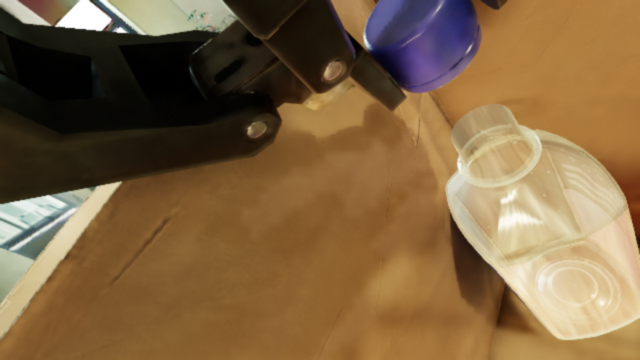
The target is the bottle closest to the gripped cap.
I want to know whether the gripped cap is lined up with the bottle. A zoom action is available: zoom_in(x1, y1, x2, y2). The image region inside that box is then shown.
zoom_in(340, 0, 550, 210)
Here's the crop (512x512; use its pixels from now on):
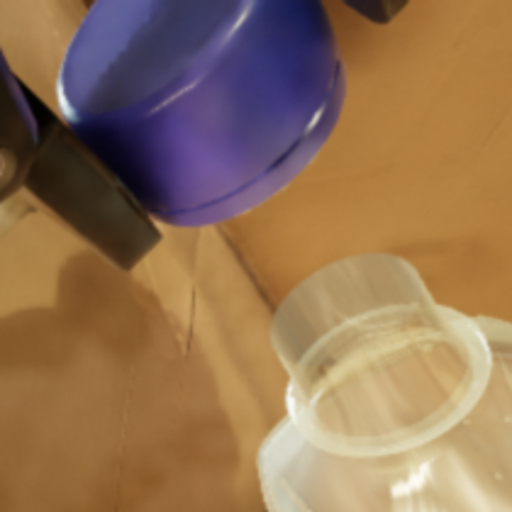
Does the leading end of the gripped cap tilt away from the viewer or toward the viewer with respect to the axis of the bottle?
Away
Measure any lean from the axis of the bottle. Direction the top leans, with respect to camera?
Toward the camera.
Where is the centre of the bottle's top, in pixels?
(340,308)
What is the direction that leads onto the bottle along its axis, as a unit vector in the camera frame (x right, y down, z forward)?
[0.65, 0.55, 0.53]
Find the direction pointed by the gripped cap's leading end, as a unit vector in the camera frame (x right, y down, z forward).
[0.68, 0.37, 0.63]
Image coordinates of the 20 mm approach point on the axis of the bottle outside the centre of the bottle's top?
(289,221)
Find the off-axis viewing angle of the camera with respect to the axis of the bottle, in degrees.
48
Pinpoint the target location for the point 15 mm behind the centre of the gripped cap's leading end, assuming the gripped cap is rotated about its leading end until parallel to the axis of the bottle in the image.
(179,42)
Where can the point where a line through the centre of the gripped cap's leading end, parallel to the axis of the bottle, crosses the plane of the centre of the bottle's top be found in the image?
(335,308)
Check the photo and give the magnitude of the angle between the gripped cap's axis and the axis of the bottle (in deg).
12
